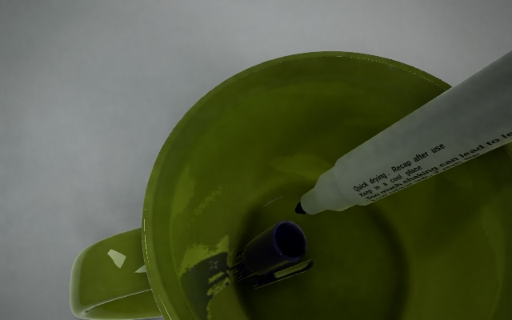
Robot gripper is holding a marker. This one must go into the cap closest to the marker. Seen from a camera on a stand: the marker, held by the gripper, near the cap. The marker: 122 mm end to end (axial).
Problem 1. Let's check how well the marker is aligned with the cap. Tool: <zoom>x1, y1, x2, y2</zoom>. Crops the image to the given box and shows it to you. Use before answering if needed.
<zoom>230, 160, 350, 280</zoom>
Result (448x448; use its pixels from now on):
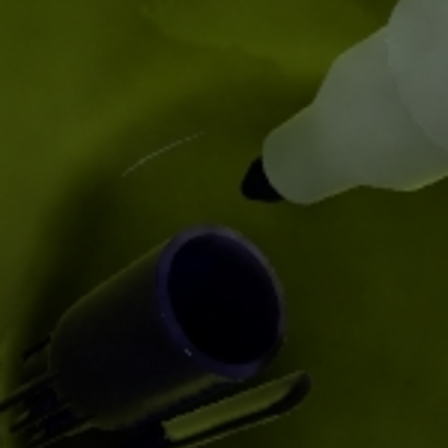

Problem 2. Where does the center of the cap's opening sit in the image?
[224, 297]

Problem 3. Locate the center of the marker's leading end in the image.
[246, 191]

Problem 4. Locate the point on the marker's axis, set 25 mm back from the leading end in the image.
[432, 92]

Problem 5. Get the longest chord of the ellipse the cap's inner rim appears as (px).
138 px

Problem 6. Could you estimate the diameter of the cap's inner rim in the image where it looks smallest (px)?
103 px

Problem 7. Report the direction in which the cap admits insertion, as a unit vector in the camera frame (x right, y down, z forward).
[-0.48, 0.49, 0.73]

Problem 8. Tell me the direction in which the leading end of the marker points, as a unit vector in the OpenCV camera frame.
[-0.49, 0.43, 0.76]

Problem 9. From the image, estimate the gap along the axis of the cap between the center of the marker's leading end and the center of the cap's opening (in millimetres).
11.1 mm

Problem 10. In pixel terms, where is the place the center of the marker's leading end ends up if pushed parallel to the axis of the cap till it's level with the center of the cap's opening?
[182, 233]

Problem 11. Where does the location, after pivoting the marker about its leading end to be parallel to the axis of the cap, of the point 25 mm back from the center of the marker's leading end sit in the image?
[426, 72]

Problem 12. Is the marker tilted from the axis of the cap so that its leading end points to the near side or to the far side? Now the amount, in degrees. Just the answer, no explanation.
far side, 1.7°

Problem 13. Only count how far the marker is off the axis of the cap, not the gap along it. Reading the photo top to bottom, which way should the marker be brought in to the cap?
Toward the bottom

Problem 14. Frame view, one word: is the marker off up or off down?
up

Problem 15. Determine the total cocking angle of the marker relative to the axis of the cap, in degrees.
3.9°

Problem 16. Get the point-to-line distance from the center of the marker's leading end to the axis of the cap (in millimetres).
7.5 mm
